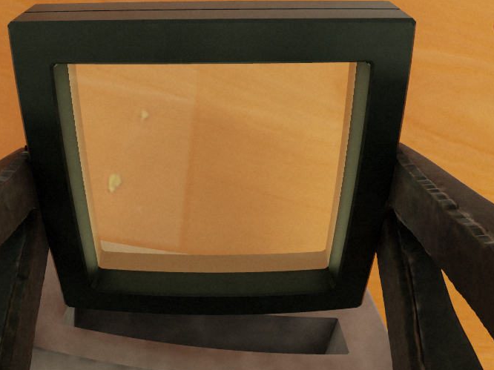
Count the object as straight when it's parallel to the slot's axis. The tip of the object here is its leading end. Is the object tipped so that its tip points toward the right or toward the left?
Its tip points toward the right.

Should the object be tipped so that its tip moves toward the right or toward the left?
Its tip should move toward the left.

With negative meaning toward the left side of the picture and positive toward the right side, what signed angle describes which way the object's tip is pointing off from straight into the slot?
+7°

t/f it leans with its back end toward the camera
true
